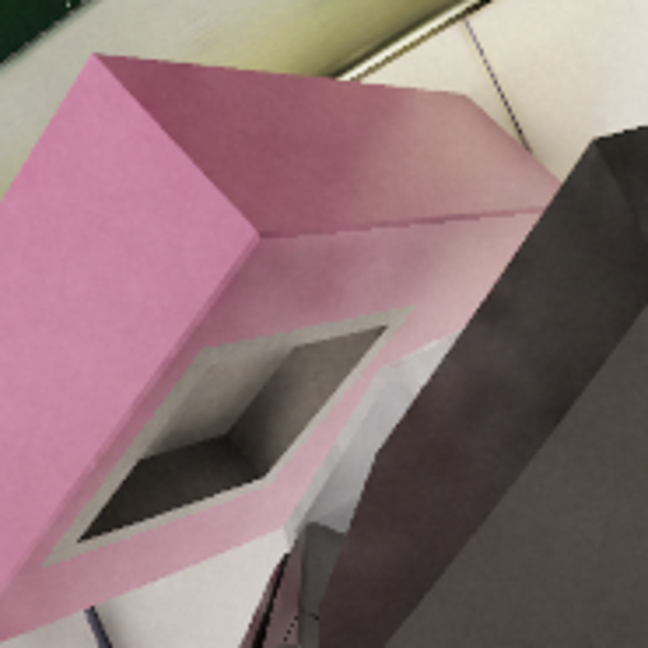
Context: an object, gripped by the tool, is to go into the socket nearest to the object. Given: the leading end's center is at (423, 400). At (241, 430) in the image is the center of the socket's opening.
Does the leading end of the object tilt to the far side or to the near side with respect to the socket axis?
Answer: far side
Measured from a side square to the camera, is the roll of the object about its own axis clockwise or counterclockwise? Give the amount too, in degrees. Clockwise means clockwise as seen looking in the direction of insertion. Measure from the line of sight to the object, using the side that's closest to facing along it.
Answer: counterclockwise, 35 degrees
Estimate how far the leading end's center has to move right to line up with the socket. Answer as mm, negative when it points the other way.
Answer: -22.9
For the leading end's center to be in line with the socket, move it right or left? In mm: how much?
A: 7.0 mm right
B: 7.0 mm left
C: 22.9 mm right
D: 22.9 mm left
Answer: D
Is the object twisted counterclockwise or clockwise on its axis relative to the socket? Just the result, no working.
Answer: counterclockwise
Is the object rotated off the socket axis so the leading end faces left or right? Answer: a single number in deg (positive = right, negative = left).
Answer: -4
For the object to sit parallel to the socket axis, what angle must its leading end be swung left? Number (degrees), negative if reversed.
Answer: -4
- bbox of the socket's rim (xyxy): [74, 324, 390, 544]
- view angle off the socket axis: 73 degrees
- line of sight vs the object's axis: 76 degrees
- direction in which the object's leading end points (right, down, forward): [-0.71, -0.58, 0.41]
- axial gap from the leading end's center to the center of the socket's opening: 14.8 mm
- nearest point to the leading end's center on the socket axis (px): (305, 502)
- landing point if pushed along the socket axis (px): (357, 332)
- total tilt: 5 degrees
